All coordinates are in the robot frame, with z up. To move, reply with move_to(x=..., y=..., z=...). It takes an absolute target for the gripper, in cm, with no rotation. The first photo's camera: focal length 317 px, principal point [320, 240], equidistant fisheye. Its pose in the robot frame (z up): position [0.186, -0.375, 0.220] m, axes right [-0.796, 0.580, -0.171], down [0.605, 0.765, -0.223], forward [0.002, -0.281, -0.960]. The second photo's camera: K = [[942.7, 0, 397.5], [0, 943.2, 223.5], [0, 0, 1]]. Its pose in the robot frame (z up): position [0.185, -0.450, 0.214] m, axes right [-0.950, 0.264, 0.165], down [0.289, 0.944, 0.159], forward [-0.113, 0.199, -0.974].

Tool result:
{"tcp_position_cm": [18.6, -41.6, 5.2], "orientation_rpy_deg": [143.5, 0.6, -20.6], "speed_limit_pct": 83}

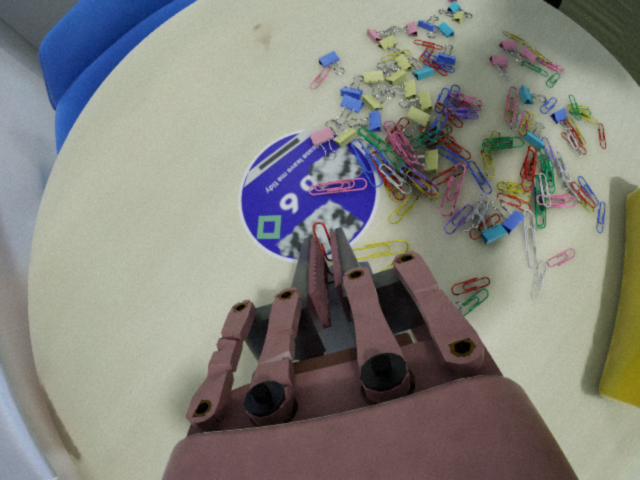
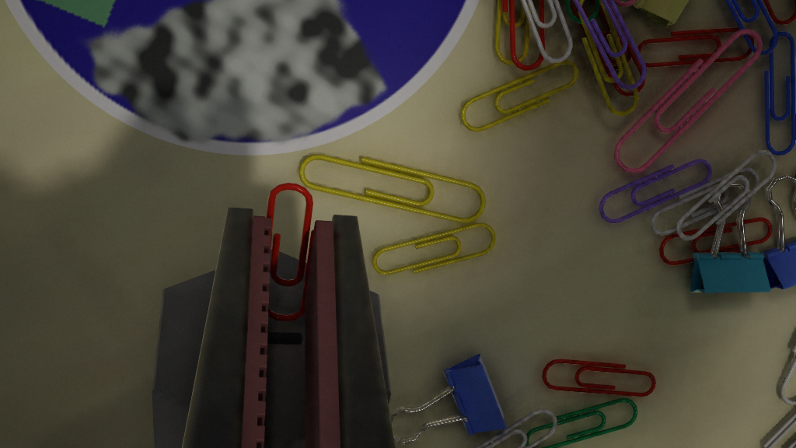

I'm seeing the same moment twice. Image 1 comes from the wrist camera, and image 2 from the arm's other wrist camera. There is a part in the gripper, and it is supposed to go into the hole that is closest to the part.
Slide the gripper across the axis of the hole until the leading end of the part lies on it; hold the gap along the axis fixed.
move_to(x=18.8, y=-41.5, z=5.5)
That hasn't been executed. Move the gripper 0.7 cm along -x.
move_to(x=17.9, y=-41.6, z=5.2)
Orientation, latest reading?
[143.5, 0.6, -20.6]
